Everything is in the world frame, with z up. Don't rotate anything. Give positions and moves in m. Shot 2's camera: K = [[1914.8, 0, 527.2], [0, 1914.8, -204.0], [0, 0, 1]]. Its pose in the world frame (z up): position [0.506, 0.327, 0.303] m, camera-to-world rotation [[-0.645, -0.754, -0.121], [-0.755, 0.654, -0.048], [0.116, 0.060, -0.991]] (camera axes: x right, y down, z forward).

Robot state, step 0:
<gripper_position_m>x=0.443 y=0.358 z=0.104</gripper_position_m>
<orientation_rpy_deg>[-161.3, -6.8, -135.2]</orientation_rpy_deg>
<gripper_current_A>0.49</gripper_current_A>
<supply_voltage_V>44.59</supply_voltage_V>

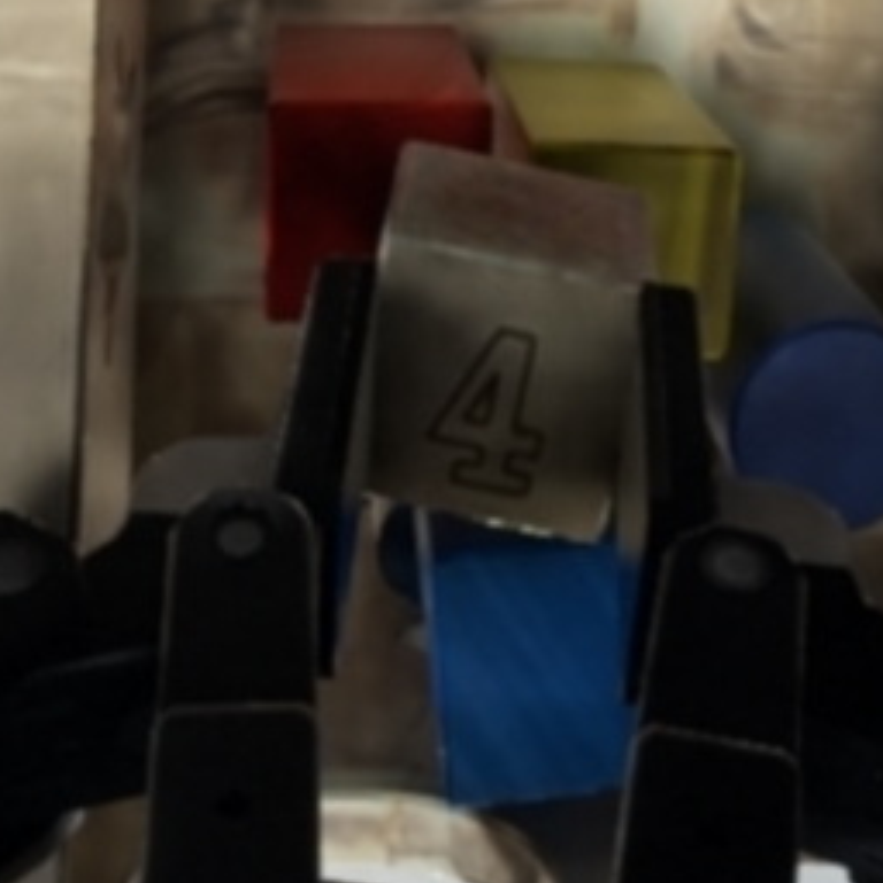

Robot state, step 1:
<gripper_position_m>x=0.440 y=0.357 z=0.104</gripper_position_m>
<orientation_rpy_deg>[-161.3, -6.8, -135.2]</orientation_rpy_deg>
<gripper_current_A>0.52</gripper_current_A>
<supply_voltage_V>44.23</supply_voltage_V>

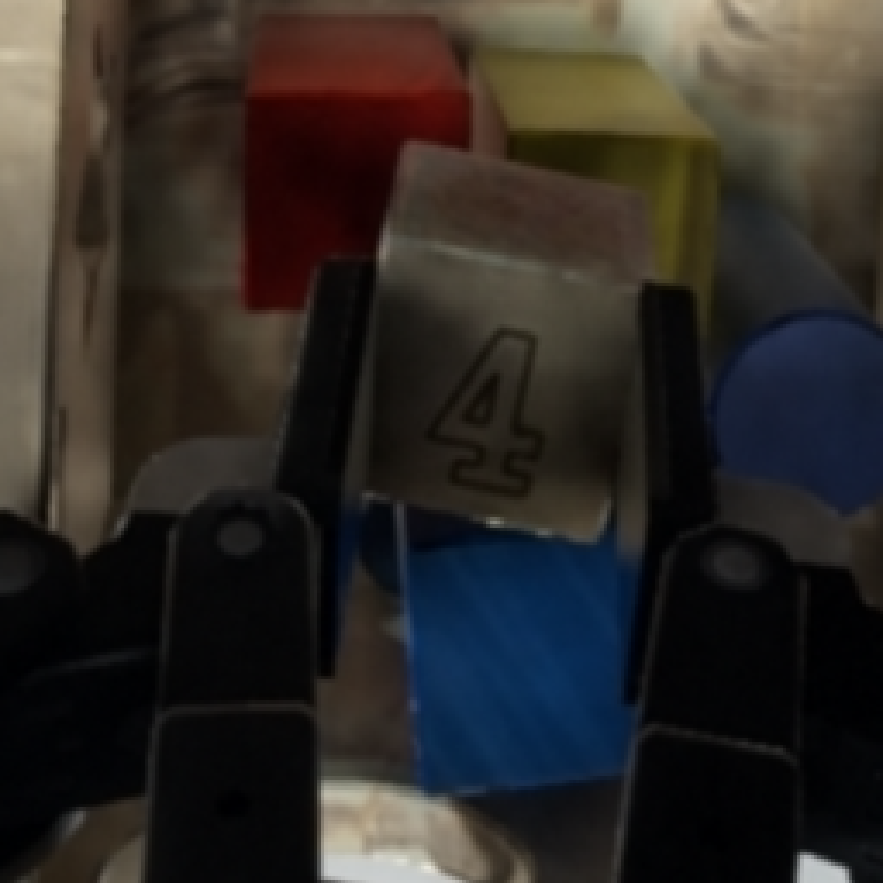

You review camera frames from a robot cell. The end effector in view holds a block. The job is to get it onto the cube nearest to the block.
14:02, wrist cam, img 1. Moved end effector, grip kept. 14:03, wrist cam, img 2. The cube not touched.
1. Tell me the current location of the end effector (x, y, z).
x=0.440 y=0.357 z=0.104
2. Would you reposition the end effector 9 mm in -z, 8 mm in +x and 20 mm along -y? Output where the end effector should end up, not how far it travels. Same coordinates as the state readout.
x=0.448 y=0.337 z=0.095
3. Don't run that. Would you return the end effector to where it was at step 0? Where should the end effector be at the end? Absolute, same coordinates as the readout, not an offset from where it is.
x=0.443 y=0.358 z=0.104
